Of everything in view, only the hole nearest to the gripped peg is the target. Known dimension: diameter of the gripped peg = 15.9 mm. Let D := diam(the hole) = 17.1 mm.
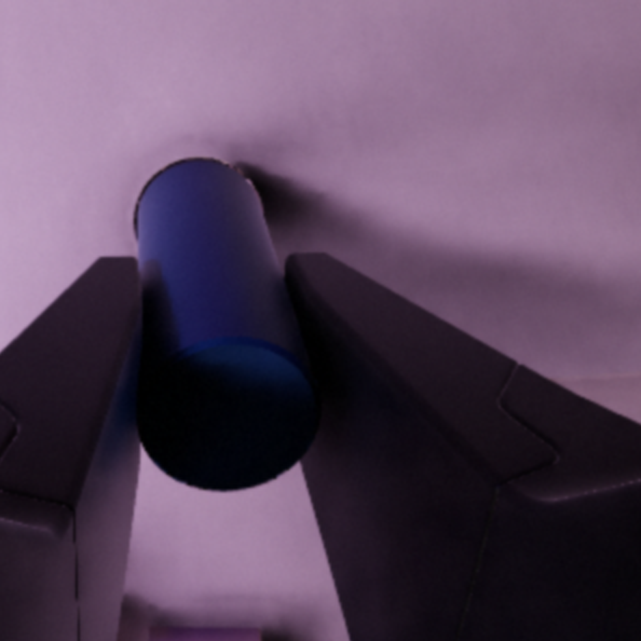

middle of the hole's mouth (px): (199, 221)
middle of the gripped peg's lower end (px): (199, 216)
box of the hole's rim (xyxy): [134, 158, 263, 283]
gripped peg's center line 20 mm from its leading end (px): (208, 280)
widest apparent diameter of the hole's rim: 129 px
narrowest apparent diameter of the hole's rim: 124 px
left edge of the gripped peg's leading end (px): (137, 217)
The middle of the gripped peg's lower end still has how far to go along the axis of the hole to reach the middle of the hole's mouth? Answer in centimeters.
Hard to tell from nearly end-on: about 0.00 to 1.50 cm. A side view would settle it.
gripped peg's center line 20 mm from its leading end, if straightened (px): (200, 253)
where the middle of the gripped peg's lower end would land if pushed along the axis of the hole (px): (198, 210)
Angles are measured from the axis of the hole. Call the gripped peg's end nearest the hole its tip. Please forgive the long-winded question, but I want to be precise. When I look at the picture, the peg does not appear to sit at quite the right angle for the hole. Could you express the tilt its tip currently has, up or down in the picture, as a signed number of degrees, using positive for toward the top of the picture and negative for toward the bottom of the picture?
+9.0°
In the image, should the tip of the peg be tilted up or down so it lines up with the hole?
down
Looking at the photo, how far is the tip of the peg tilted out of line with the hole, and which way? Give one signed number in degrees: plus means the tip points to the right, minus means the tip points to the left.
-2.7°
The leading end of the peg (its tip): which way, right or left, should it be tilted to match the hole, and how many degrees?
Right, 2.7°
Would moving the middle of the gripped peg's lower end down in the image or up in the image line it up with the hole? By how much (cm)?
0.16 cm down
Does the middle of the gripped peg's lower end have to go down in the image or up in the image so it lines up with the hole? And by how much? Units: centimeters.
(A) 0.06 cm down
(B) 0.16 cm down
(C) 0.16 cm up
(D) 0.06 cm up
B
